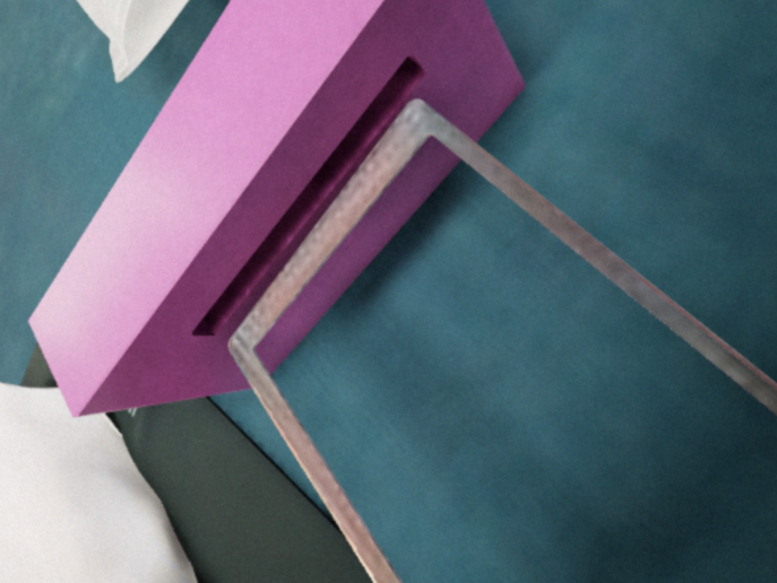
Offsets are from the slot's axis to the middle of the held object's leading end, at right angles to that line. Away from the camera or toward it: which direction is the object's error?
Away from the camera.
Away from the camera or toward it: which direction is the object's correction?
Toward the camera.
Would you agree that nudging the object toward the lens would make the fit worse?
No
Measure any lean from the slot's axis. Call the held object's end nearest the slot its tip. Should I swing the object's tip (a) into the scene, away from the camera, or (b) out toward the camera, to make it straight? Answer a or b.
b
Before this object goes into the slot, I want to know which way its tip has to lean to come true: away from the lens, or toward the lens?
Toward the lens
